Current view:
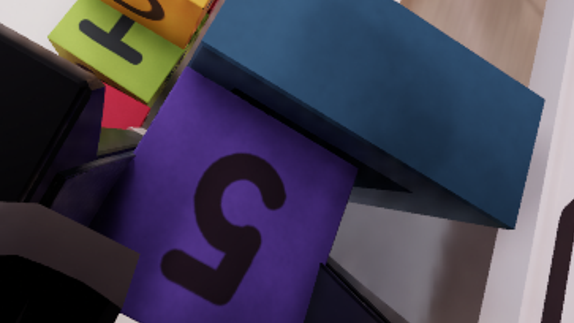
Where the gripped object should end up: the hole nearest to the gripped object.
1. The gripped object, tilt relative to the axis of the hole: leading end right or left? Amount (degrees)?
1° left
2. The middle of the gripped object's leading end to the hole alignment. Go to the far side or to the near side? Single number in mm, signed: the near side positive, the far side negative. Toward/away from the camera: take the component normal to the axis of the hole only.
-0.3
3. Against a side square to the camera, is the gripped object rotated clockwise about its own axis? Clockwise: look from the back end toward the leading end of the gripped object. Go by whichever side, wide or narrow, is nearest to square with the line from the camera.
Yes
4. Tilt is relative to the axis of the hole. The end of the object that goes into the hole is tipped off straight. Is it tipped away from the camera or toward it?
away
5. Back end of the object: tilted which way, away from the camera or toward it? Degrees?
Toward the camera, 4°
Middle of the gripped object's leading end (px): x=243, y=133
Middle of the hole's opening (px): x=285, y=146
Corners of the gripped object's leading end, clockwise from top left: x=186, y=64, x=360, y=168, x=279, y=176, x=162, y=108
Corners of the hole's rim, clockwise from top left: x=198, y=114, x=235, y=87, x=413, y=193, x=316, y=183
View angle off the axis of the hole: 77°
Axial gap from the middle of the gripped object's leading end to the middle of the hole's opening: 2.3 mm
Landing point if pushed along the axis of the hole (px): x=247, y=126
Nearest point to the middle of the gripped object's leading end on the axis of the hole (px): x=282, y=153
